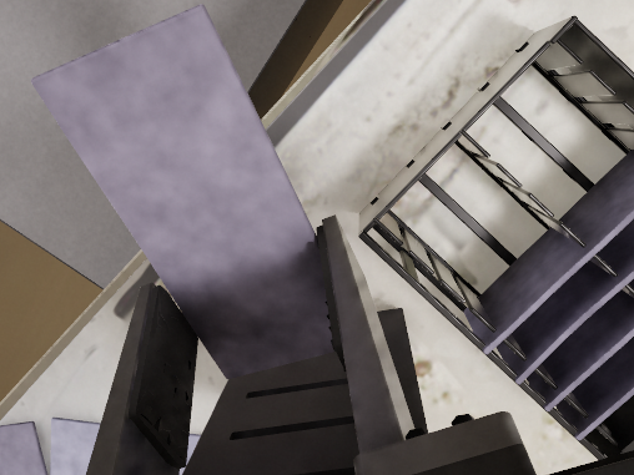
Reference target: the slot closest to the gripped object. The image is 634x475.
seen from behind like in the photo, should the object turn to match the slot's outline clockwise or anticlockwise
anticlockwise

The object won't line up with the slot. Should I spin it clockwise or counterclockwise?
Spin it 5.0° counterclockwise.

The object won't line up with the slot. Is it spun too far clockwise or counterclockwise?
It's spun 5.0° too far clockwise.

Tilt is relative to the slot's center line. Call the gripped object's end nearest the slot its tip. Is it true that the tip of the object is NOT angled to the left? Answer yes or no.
yes

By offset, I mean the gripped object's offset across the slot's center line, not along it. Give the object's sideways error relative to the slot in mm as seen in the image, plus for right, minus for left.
+1 mm

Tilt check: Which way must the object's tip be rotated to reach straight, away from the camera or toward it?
The tip must be rotated 19.2° toward the camera.

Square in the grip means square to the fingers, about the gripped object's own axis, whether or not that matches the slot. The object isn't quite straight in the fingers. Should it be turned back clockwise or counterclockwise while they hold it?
It should be turned back counterclockwise, 5.8 degrees.

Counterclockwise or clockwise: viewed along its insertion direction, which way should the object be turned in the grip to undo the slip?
It should be turned counterclockwise in the grip.

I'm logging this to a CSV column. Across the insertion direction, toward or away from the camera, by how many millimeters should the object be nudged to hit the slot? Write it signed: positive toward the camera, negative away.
-3
